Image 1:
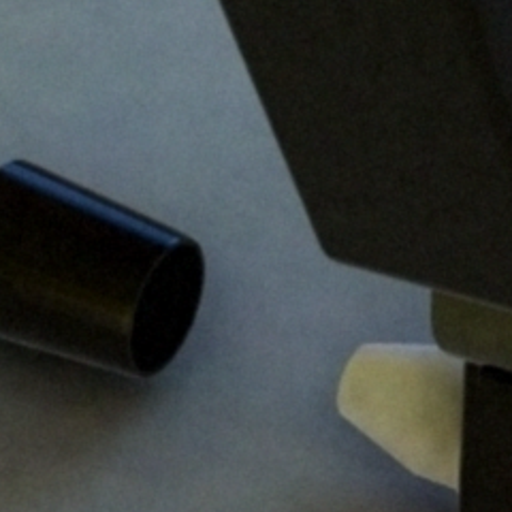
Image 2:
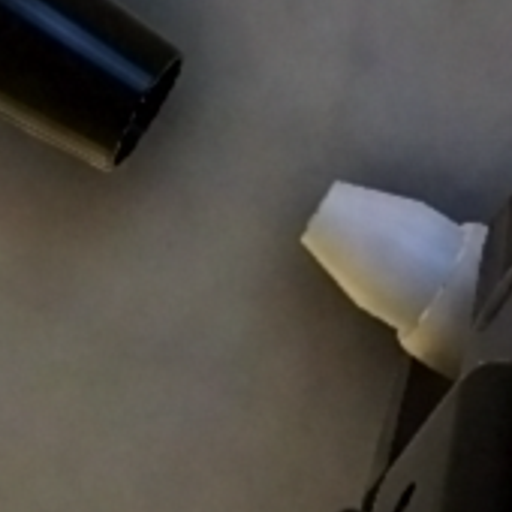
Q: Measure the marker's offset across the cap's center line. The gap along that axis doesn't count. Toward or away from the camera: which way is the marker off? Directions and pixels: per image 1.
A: Away from the camera

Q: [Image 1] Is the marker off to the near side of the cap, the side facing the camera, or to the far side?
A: far

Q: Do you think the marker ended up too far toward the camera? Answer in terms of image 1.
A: No
